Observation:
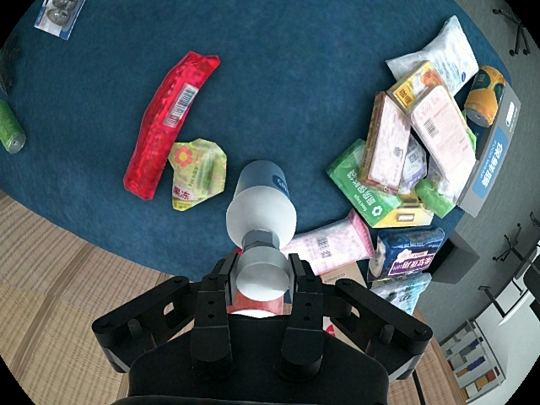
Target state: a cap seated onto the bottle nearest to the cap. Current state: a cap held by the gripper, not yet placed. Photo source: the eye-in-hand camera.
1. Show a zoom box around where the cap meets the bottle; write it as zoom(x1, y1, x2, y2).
zoom(220, 210, 320, 310)
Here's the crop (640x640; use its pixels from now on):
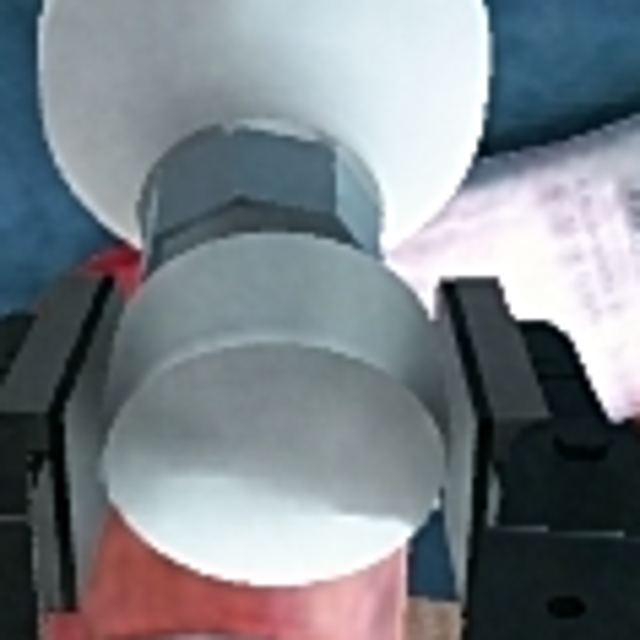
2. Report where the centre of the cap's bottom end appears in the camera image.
[276, 366]
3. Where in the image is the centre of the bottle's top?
[259, 293]
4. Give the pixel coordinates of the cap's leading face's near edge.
[277, 231]
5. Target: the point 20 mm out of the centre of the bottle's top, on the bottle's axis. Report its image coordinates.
[258, 415]
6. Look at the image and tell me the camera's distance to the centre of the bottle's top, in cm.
16.8 cm
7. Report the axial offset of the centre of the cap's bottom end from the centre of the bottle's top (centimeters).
1.6 cm
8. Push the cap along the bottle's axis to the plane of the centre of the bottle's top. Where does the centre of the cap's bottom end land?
[276, 268]
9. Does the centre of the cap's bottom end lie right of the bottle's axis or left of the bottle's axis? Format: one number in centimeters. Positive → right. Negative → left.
0.2
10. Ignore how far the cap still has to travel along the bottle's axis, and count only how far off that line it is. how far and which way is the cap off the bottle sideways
2 mm right
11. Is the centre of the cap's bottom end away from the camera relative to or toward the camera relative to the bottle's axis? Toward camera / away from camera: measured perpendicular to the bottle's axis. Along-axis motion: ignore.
Toward
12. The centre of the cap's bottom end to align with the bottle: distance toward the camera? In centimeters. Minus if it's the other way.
-0.4
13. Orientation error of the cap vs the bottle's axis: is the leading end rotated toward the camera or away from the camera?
Away
